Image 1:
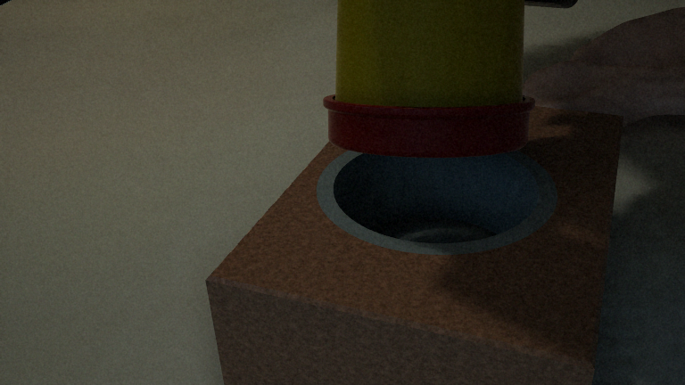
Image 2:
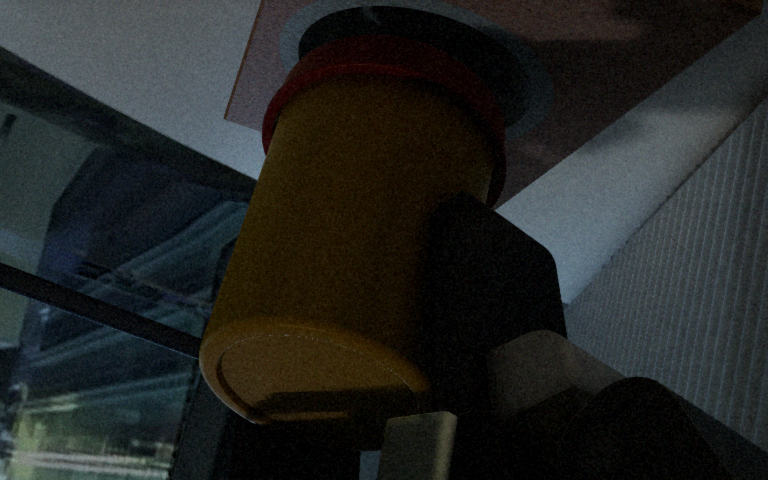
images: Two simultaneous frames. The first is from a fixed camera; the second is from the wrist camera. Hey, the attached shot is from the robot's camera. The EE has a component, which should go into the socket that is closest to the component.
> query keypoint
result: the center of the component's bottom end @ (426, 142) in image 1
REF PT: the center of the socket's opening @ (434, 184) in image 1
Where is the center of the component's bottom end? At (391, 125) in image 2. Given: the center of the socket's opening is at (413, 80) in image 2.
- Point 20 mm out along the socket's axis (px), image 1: (437, 101)
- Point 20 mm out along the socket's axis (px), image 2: (391, 174)
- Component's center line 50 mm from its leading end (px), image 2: (328, 354)
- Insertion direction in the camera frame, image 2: [0.22, -0.91, 0.34]
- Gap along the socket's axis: 10 mm
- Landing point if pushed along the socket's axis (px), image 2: (403, 76)
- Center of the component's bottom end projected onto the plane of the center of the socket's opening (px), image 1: (425, 184)

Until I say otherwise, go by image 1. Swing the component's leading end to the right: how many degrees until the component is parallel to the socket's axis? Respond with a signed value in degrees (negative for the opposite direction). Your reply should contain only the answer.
0

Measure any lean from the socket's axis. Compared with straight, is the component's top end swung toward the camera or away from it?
The top end is swung away from the camera.

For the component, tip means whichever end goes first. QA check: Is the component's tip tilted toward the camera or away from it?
The tip is tilted 18° toward the camera.

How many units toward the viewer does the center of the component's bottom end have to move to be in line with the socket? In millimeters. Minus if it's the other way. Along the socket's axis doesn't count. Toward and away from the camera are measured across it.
0

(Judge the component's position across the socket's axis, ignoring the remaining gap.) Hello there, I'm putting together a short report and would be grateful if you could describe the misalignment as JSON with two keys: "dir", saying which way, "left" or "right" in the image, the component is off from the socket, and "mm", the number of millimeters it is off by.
{"dir": "left", "mm": 2}

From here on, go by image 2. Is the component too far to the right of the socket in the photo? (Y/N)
N

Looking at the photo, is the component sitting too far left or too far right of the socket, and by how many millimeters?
Too far left, 2 mm
